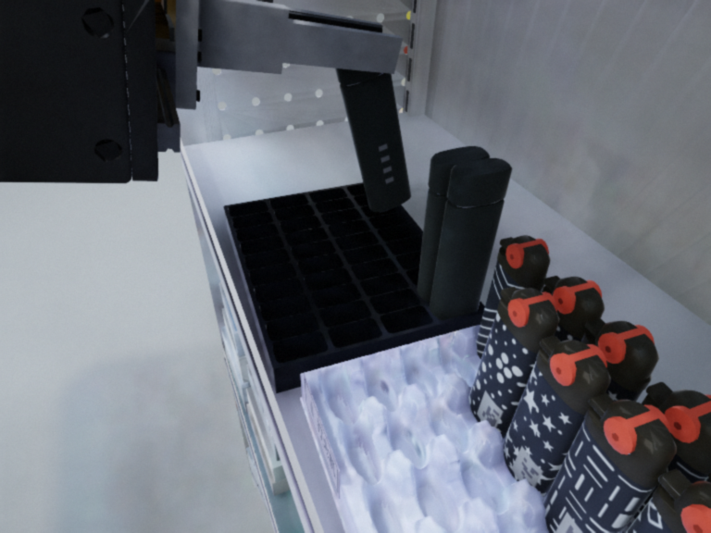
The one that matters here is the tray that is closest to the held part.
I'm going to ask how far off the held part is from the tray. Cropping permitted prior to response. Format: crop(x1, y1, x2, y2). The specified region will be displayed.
crop(260, 0, 610, 350)
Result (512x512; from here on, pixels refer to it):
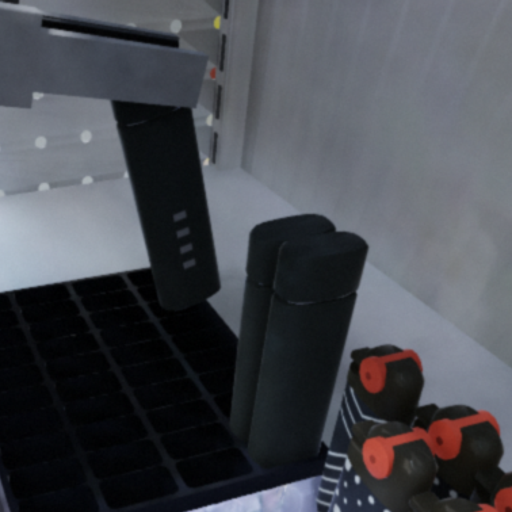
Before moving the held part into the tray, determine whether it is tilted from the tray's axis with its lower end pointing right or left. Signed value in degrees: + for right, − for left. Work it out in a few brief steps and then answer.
Lower end at (190, 296)
50 mm back along its center line: (163, 165)
If it were straight, that would be at (201, 154)
The difference has a component of 36.0 px left
At about 3.33 px/mm, that's 36.0 / 3.33 = 10.8 mm
Its rear end leans asin(10.8 / 50) = 12° that way, so its lower end points right
Answer: 12
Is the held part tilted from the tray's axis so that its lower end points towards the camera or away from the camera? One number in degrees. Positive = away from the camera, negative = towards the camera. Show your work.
If it were straight, the held part would be seen about 59° from end-on
It's seen about 52° from end-on
Its rear end leans 59 - 52 = 7° towards the camera, so its lower end points away from the camera
Answer: 7
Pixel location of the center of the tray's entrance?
(196, 331)
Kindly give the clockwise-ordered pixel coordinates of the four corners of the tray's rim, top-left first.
(124, 273), (173, 265), (287, 405), (227, 420)
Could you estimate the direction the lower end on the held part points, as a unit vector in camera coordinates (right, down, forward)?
[0.21, 0.69, 0.69]
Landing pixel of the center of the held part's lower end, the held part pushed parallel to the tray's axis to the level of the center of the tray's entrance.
(188, 333)
